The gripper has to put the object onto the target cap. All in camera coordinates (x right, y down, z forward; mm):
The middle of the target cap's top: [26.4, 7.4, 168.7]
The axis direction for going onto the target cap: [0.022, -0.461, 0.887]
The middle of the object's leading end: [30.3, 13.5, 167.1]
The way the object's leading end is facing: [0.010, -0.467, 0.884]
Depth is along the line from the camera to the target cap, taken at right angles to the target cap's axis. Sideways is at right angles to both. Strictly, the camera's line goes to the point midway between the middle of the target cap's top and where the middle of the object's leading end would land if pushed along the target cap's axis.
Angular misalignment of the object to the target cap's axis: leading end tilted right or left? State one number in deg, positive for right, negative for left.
-1

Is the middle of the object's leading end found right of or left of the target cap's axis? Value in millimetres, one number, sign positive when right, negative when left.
2.5

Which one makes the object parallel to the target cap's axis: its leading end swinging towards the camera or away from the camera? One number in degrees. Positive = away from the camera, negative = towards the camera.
1

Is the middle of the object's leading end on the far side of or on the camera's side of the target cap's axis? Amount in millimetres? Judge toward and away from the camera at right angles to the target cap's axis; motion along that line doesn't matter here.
Far side, 5.6 mm
